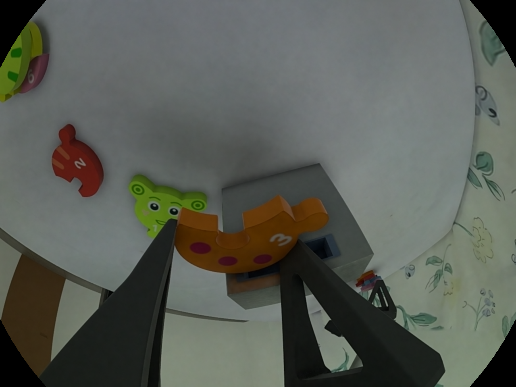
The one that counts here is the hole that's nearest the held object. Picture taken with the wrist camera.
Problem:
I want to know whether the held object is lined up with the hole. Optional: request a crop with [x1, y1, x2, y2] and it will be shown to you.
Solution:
[200, 90, 480, 370]
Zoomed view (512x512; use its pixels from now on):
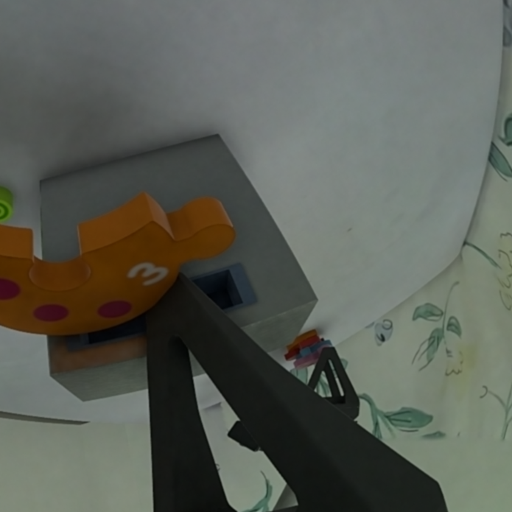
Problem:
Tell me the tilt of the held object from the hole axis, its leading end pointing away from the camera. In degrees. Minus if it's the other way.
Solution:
-1
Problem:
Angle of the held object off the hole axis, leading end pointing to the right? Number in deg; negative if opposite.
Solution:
1
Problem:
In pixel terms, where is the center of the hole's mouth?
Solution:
(158, 308)
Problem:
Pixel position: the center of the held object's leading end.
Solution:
(95, 318)
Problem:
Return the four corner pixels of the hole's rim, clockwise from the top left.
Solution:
(76, 309), (228, 269), (243, 302), (81, 345)
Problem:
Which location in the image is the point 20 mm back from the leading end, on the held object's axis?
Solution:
(72, 281)
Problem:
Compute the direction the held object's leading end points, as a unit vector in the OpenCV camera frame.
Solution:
[0.24, 0.70, 0.67]
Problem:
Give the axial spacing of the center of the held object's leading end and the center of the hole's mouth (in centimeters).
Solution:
0.22
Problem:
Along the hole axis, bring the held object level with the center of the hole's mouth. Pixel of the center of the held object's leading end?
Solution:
(97, 321)
